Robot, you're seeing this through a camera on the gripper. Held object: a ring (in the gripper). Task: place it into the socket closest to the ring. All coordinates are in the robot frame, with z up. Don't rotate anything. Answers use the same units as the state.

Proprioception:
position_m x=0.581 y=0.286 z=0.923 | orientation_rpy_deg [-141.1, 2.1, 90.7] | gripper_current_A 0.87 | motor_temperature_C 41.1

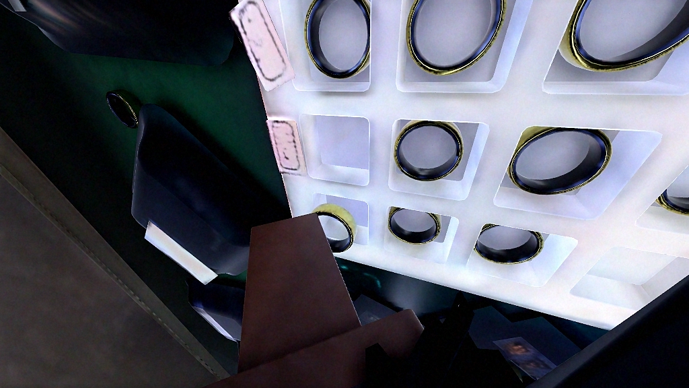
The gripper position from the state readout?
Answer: x=0.581 y=0.286 z=0.923
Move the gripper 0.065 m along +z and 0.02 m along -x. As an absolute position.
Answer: x=0.561 y=0.286 z=0.988
